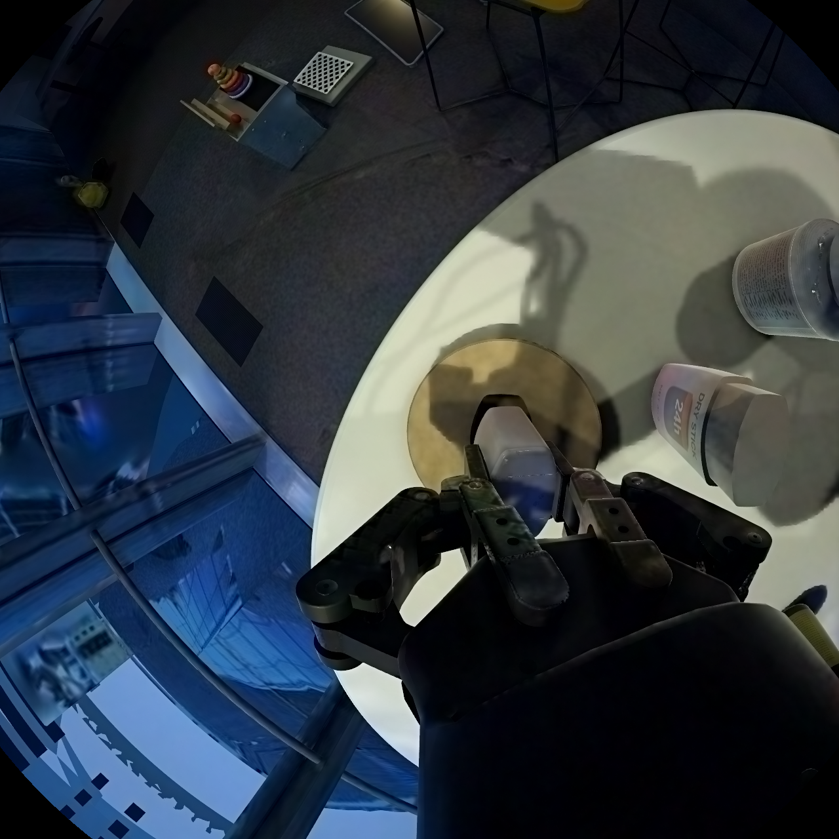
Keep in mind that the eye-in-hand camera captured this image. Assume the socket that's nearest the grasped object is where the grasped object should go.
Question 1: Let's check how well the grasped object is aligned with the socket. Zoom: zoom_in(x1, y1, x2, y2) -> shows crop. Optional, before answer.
zoom_in(430, 350, 610, 530)
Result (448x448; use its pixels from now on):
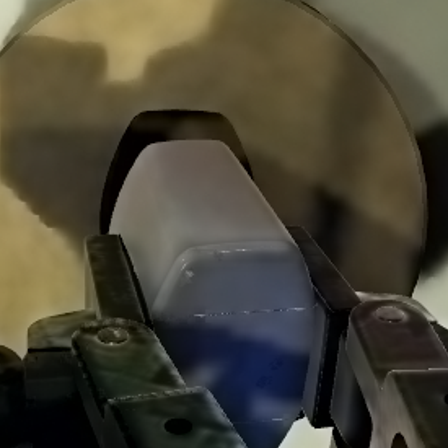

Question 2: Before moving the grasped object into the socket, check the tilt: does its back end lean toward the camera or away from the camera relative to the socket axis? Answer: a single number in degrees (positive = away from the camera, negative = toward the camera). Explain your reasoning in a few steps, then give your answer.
Leading end at x=180, y=246
30 mm back along its center line: x=213, y=331
If it were straight, that would be at x=163, y=300
The difference has a component of 18.4 px away from the camera
At about 5.53 px/mm, that's 18.4 / 5.53 = 3.3 mm
Its back end leans asin(3.3 / 30) = 6° that way, so its leading end points toward the camera
So: 6

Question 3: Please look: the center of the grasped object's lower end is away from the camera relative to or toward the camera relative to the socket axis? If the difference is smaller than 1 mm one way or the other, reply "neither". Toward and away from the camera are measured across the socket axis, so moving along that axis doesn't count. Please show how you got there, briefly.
Leading end at x=180, y=246, socket at x=179, y=226
Gap along the axis ≈ 9.9 mm
Pushed straight in, it lands at x=184, y=231
Its miss has a component of 3.3 px away from the camera
Scale that way ≈ 4.62 px/mm
Offset = 3.3 / 4.62 = 0.7 mm
So: neither

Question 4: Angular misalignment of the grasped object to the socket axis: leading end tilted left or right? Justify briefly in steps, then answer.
Leading end at x=180, y=246
30 mm back along its center line: x=213, y=331
If it were straight, that would be at x=163, y=300
The difference has a component of 58.0 px right
At about 5.91 px/mm, that's 58.0 / 5.91 = 9.8 mm
Its back end leans asin(9.8 / 30) = 19° that way, so its leading end points left
So: Left
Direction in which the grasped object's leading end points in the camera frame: [0.01, -0.41, 0.91]
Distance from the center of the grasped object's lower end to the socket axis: 1.6 mm
